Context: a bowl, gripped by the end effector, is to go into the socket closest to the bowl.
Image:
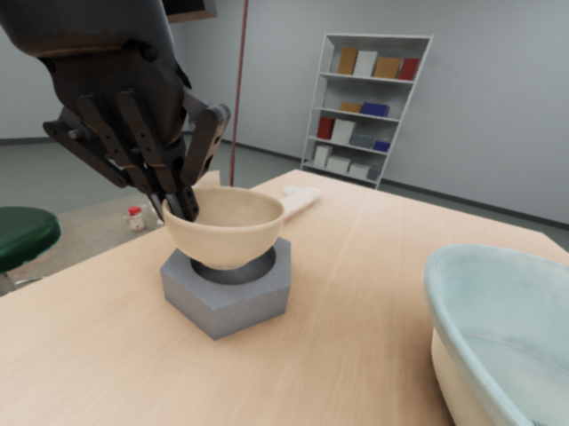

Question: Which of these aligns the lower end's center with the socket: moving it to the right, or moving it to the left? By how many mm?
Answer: right, 8.7 mm
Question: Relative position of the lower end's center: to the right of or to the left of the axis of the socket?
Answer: left
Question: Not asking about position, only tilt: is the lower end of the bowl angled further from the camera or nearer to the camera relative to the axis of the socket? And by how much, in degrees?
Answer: nearer, 6 deg
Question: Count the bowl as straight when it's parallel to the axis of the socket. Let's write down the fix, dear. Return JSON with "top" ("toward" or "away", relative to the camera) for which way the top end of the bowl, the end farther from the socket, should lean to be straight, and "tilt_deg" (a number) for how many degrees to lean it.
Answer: {"top": "toward", "tilt_deg": 6}
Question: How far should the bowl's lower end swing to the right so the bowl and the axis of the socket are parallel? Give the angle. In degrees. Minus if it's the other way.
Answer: 2
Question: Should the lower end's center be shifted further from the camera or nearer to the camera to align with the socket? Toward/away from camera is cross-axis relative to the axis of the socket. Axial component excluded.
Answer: further
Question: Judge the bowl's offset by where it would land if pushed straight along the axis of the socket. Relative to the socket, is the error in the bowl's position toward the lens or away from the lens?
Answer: Toward the lens
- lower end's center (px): [225, 254]
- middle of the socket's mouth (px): [235, 253]
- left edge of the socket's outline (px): [190, 253]
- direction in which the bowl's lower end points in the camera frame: [-0.15, 0.92, 0.36]
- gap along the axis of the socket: 2.6 mm
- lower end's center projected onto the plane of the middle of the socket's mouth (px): [225, 256]
